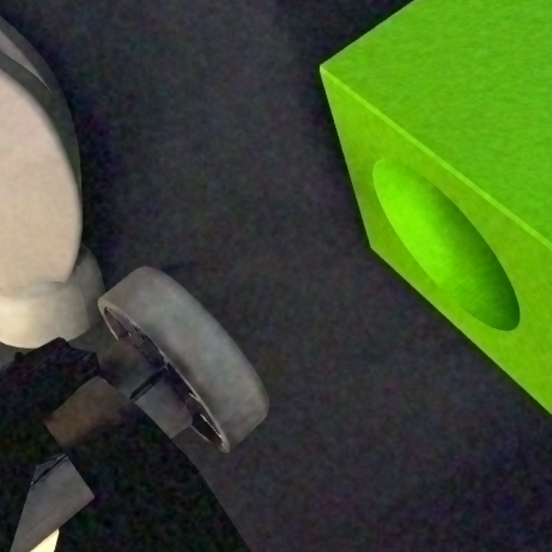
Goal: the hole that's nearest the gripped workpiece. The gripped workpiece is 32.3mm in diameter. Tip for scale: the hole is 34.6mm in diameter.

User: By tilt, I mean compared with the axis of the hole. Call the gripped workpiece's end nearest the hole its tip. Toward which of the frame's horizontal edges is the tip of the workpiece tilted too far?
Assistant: Toward the top edge
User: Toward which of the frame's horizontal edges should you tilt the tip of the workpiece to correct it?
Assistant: Toward the bottom edge
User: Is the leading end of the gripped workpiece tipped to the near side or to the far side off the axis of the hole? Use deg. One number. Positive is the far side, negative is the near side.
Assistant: +7
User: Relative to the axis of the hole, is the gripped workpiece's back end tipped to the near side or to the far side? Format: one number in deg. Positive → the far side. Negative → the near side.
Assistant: -7
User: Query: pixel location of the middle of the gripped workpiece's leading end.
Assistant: [206, 336]
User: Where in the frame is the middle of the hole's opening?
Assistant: [442, 244]
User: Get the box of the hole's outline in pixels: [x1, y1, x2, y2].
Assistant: [372, 158, 520, 330]
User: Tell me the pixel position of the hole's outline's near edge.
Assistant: [474, 226]
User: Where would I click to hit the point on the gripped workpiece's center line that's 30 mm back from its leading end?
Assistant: [67, 456]
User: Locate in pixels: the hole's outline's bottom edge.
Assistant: [510, 330]
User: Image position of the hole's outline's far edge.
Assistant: [415, 259]
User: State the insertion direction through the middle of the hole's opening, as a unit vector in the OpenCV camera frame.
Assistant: [0.82, -0.57, 0.06]
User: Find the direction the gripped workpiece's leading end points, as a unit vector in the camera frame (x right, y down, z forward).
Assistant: [0.76, -0.61, 0.20]
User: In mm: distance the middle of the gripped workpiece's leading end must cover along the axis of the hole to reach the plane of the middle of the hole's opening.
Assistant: 41 mm
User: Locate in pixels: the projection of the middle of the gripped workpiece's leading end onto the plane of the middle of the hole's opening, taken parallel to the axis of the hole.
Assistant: [402, 196]
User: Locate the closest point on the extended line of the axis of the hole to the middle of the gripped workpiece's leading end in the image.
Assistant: [242, 387]
